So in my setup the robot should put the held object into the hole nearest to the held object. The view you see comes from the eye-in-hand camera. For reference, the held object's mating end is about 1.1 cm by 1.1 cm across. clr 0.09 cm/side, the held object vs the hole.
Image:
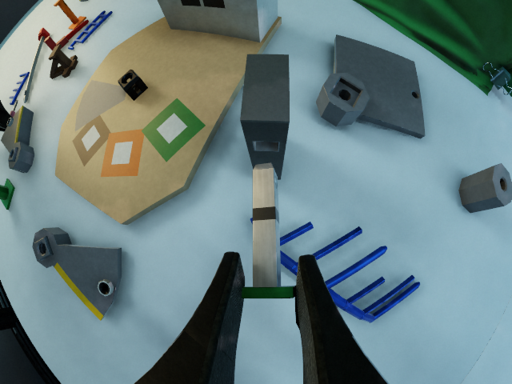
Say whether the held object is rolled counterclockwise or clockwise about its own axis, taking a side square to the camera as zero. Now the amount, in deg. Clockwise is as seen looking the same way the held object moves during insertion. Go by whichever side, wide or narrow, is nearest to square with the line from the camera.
Counterclockwise, 11°

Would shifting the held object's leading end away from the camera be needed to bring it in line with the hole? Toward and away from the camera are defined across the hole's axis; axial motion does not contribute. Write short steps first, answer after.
Leading end at (265,167), hole at (266,146)
Gap along the axis ≈ 10.6 mm
Pushed straight in, it lands at (265,148)
Its miss has a component of 1.7 px away from the camera
Scale that way ≈ 0.7 px/mm
Offset = 1.7 / 0.7 = 2.4 mm
=> No

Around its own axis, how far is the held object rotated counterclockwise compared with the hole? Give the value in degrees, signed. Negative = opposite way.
11

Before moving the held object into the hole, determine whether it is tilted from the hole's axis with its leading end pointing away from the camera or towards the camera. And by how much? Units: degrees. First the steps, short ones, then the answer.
If it were straight, the held object would be seen about 73° from end-on
It's seen about 62° from end-on
Its tail end leans 73 - 62 = 11° towards the camera, so its leading end points away from the camera
=> Away, 11°

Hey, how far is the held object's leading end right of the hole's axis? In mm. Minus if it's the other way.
-0.1

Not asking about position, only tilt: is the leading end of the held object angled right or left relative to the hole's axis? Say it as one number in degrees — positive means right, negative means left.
-4

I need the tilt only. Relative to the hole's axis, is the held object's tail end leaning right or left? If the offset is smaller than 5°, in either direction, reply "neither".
neither
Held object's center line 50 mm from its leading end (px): (267,264)
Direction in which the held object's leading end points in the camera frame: [-0.01, -0.93, 0.37]
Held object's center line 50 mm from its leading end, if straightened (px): (259,263)
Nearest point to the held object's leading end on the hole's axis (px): (265,165)
